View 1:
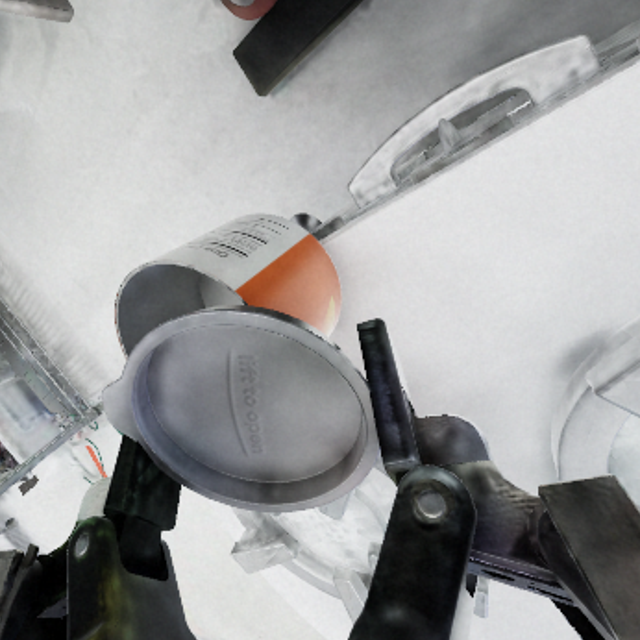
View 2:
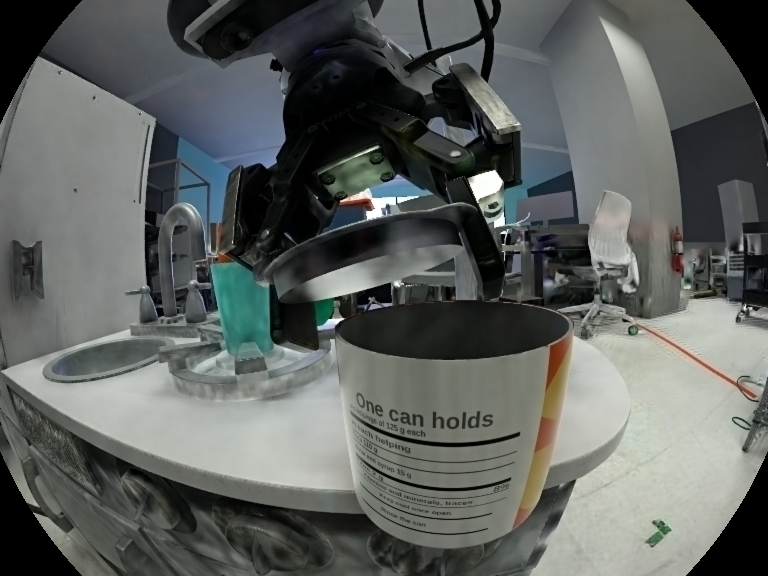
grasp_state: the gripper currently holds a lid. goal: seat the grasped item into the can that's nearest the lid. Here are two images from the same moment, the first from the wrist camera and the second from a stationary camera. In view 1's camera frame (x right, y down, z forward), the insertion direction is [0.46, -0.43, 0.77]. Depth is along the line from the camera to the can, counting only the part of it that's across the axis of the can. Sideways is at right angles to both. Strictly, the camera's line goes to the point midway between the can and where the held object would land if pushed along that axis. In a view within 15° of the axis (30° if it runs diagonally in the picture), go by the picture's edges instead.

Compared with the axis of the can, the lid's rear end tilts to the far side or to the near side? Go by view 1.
Near side
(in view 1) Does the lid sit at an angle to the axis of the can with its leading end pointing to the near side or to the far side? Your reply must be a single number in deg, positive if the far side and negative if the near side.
10
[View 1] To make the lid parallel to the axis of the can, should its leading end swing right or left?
Right
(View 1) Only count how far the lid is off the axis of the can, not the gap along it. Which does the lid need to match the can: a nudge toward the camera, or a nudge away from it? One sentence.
It needs a nudge away from the camera.
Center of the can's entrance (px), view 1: [191, 355]
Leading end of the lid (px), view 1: [250, 404]
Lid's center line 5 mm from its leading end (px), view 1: [246, 418]
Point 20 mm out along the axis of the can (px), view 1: [149, 393]
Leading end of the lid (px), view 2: [372, 277]
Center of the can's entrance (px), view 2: [453, 320]
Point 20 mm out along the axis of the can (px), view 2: [451, 245]
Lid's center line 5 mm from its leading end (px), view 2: [368, 263]
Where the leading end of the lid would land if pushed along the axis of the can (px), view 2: [374, 314]
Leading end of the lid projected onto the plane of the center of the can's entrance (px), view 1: [270, 379]
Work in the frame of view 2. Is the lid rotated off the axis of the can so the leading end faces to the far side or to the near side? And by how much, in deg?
9 degrees to the near side
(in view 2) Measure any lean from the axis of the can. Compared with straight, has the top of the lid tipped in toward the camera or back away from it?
It has tipped 9 degrees back away from the camera.
